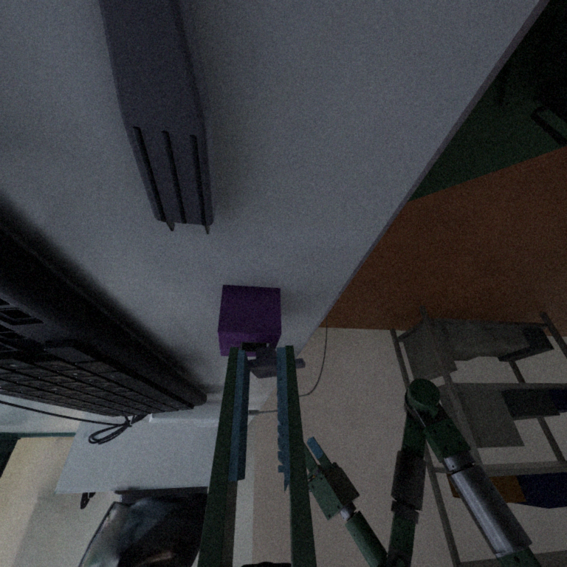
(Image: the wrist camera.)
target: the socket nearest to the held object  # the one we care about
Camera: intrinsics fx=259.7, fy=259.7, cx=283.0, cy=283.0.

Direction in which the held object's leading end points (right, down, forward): [-0.03, -0.78, 0.63]

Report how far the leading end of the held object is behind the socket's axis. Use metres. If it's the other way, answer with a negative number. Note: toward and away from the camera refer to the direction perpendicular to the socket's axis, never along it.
0.0001
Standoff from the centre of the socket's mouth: 0.0018 m

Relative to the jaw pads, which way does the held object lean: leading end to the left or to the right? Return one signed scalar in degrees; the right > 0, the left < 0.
0

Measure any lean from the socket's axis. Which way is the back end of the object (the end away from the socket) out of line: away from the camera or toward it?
Toward it
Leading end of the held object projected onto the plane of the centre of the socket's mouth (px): [266, 347]
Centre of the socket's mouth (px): [255, 347]

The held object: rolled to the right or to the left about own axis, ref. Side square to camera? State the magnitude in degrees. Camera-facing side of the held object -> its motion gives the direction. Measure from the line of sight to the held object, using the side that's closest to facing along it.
Hard to tell from this view: somewhere between 33 deg left and 5 deg left. A closer look or another angle would help.
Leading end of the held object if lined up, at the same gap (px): [254, 350]
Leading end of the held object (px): [266, 350]
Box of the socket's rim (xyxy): [241, 342, 269, 351]

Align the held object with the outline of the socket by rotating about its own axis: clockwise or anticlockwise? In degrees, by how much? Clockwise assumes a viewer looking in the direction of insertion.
Hard to tell from this view: probably between 35 deg clockwise and 6 deg clockwise. I'd look again from closer, or from another side.

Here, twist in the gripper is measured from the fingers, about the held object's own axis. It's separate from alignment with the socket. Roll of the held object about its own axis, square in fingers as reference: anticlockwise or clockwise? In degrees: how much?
Unclear from this view: somewhere between 1 deg clockwise and 27 deg anticlockwise. I'd look again from closer, or from another side.
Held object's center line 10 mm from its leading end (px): [266, 369]
